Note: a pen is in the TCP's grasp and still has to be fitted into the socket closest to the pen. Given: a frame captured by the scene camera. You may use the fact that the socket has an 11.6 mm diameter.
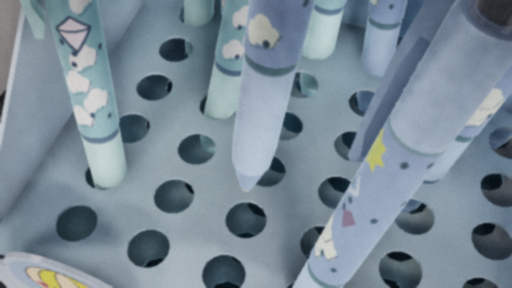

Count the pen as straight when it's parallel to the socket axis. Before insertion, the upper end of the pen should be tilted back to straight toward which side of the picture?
Left
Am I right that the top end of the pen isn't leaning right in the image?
No
